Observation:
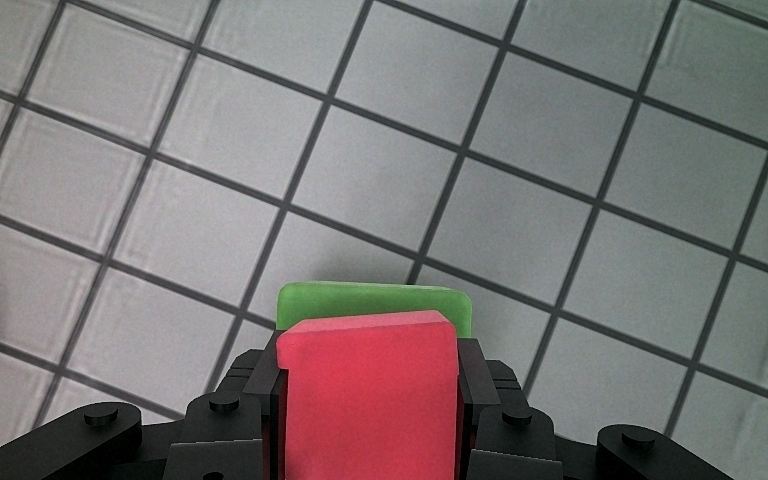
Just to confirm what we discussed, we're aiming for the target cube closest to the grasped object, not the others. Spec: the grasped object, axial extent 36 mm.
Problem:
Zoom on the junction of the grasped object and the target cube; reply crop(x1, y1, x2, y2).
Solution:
crop(210, 150, 540, 480)
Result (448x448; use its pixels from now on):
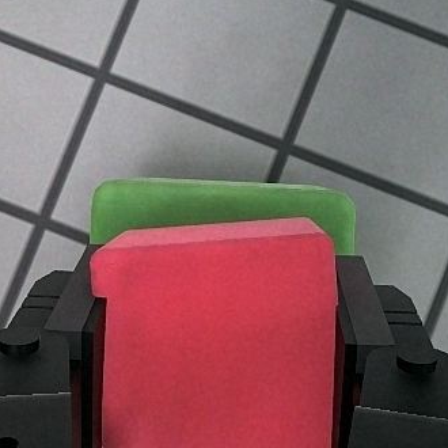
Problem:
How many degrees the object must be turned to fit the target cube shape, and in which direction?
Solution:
7° clockwise
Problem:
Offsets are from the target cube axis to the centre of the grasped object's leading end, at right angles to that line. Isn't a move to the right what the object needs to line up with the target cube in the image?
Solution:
No
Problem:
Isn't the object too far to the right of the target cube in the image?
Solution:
Yes
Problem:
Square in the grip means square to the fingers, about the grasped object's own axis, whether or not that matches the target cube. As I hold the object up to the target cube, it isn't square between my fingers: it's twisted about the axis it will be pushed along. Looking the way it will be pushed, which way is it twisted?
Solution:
Counterclockwise
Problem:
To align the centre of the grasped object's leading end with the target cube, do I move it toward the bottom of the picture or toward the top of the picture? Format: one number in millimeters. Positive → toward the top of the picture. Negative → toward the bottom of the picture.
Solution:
+0.3
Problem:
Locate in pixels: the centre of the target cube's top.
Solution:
(218, 318)
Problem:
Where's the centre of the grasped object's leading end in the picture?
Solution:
(223, 322)
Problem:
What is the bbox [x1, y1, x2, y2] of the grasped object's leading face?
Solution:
[120, 216, 328, 429]
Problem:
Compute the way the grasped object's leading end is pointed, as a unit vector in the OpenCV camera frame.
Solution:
[0.00, 0.03, 1.00]
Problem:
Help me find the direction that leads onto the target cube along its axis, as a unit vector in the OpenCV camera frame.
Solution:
[0.00, 0.05, 1.00]
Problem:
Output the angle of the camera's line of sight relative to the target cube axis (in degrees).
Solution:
9
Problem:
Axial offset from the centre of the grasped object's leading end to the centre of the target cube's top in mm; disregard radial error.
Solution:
Unclear from nearly end-on: about 0 to 15 mm. A side view would settle it.
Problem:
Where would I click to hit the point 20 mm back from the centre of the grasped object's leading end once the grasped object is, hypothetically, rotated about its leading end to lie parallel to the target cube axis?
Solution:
(222, 343)
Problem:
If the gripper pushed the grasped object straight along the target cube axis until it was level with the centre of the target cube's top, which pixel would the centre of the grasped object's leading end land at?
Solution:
(224, 320)
